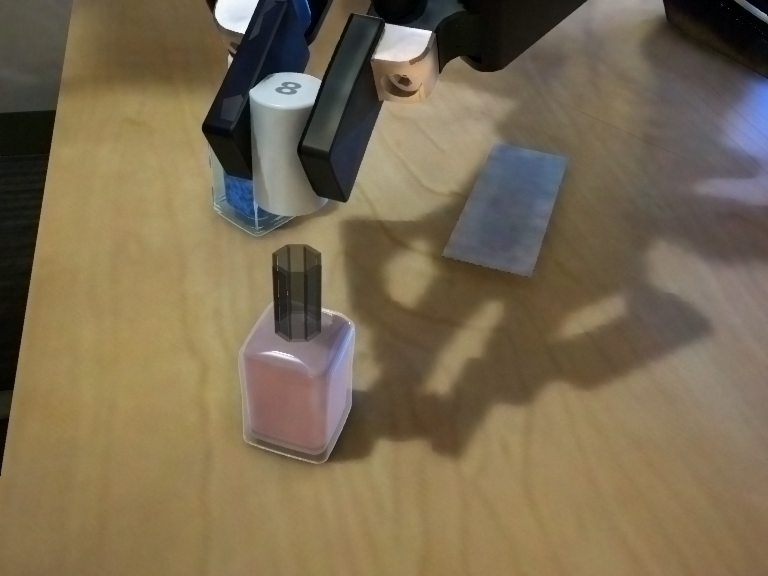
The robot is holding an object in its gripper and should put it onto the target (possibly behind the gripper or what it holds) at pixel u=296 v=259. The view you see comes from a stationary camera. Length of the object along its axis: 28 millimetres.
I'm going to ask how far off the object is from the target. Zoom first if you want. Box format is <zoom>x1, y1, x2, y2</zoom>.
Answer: <zoom>130, 10, 490, 370</zoom>
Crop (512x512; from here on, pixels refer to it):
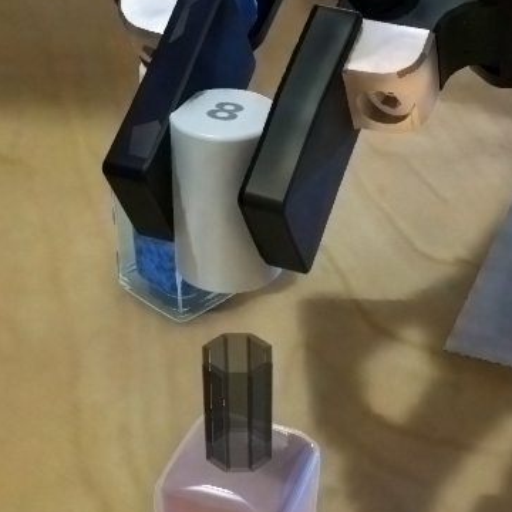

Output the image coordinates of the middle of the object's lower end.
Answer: (229, 264)

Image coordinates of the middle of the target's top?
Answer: (237, 354)

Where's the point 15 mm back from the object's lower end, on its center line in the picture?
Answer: (227, 184)

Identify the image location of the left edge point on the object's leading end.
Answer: (175, 264)

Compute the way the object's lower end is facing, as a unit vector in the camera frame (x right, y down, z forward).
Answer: [-0.05, 0.77, 0.63]

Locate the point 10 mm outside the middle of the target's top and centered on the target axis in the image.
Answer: (236, 309)

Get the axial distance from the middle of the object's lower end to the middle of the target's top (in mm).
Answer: 21

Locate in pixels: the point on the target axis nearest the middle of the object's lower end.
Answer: (236, 254)

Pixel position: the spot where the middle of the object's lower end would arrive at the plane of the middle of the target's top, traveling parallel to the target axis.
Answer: (230, 364)

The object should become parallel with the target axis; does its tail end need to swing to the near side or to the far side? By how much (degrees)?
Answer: 1° to the near side

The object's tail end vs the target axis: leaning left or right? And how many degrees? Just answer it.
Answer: 0°

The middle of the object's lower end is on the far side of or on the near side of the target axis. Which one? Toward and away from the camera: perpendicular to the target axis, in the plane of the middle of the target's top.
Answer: Near side

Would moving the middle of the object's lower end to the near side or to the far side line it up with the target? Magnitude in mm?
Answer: 3 mm to the far side
